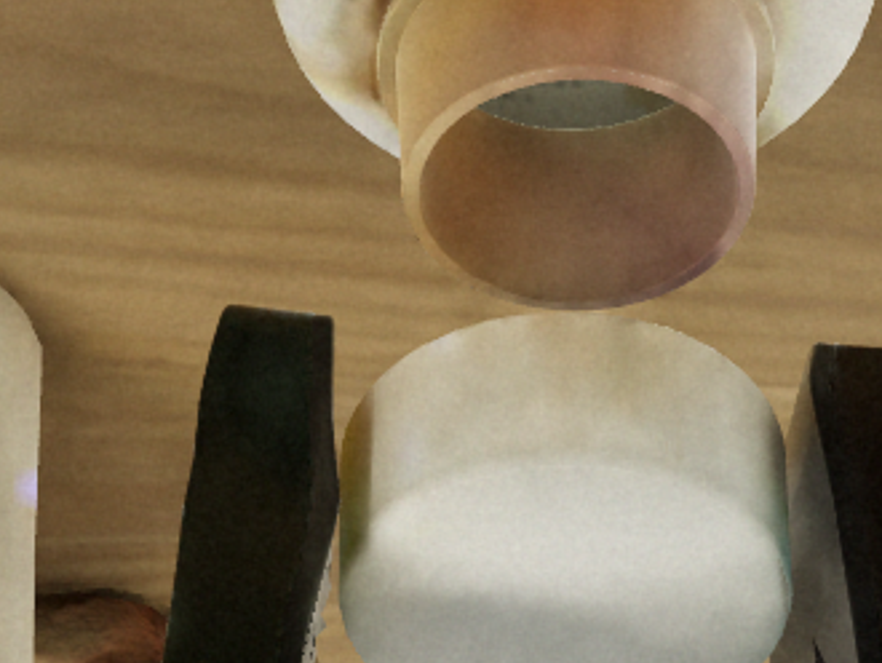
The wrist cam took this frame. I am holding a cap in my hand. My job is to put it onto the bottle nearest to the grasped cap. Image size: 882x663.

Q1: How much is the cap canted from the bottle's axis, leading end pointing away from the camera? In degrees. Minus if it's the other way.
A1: 3
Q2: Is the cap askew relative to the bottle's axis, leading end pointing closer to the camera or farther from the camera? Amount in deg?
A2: 3 deg farther
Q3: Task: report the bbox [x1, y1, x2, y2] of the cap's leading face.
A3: [342, 305, 784, 595]
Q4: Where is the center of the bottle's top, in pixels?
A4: [577, 197]
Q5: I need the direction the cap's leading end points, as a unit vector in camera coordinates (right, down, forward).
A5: [0.03, -0.69, 0.72]
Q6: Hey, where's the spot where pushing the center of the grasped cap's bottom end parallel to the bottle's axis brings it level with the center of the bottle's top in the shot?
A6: [558, 292]
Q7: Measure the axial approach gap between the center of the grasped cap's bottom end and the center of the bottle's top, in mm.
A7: 13.8
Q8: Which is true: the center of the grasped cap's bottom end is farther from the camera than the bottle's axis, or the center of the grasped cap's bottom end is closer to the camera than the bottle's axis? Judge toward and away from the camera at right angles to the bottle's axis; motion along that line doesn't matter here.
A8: Farther
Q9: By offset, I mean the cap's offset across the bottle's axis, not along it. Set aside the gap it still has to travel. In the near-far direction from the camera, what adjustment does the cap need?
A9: Move it nearer the camera.
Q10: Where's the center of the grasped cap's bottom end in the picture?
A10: [561, 460]
